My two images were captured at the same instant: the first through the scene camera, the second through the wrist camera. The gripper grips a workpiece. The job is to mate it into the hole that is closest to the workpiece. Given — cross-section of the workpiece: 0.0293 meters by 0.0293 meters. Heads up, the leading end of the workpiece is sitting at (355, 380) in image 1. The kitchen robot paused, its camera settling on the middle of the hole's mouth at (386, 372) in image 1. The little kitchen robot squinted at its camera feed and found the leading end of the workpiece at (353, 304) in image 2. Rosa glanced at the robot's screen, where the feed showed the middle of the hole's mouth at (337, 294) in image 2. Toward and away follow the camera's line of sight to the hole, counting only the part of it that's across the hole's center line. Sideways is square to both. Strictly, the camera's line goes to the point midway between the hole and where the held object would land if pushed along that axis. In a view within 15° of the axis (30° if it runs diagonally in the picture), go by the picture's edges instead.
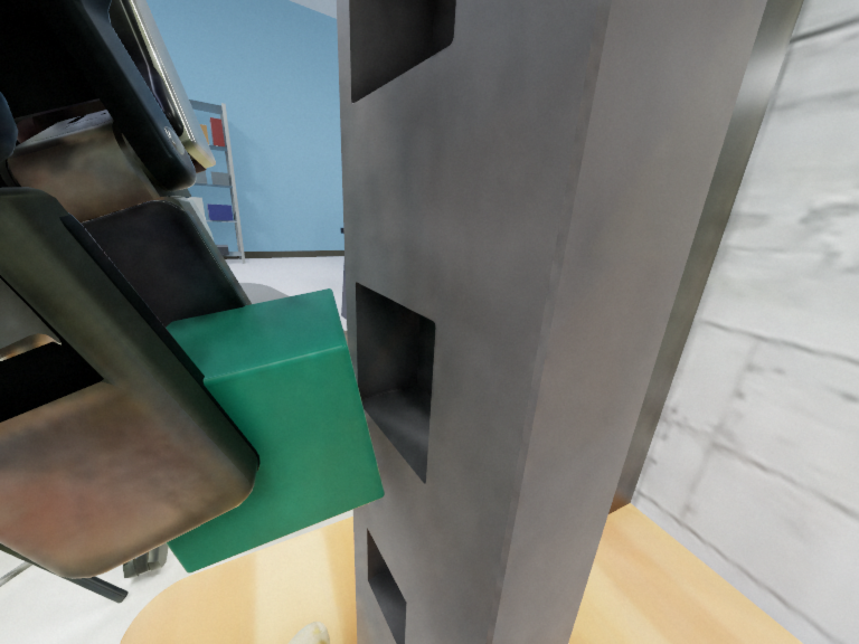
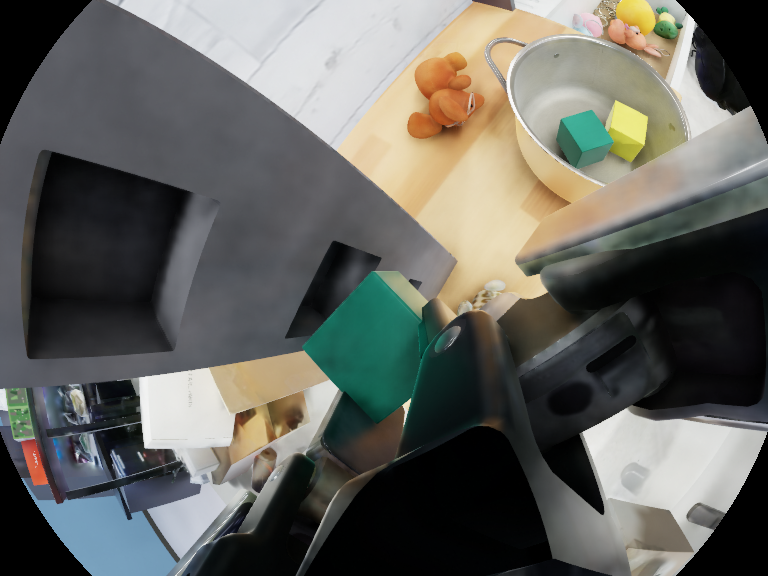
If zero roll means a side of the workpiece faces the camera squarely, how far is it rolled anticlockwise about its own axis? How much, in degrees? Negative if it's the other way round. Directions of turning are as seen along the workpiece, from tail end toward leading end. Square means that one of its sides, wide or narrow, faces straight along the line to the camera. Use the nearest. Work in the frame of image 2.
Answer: 20
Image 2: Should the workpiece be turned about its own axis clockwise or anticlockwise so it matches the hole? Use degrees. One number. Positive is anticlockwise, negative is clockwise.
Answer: 0
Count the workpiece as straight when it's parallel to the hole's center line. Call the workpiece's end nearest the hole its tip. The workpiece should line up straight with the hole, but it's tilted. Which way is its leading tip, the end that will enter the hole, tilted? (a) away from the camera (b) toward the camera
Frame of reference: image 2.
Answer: b
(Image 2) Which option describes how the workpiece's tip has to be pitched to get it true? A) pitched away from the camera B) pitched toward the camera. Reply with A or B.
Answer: A
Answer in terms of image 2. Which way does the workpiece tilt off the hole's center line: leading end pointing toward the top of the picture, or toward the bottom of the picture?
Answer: Up
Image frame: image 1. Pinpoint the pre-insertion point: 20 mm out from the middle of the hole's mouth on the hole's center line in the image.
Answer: (278, 399)
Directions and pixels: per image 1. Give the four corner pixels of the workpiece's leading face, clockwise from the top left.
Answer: (331, 286), (347, 344), (386, 498), (360, 399)
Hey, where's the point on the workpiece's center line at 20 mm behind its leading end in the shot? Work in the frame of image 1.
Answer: (239, 414)
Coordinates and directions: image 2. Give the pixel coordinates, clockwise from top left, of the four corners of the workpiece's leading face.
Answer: (372, 269), (397, 270), (341, 327), (300, 347)
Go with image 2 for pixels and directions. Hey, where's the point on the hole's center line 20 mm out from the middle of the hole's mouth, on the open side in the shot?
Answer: (388, 330)
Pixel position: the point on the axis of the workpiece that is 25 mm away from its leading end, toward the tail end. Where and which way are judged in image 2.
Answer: (411, 365)
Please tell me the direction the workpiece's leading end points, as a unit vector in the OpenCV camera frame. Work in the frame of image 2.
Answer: [-0.69, -0.71, 0.14]
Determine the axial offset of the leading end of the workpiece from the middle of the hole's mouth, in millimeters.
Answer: 7 mm
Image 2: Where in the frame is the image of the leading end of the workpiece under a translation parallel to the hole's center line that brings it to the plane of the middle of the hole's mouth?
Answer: (338, 293)
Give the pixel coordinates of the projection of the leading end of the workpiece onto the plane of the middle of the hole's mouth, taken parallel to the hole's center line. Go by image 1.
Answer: (387, 372)
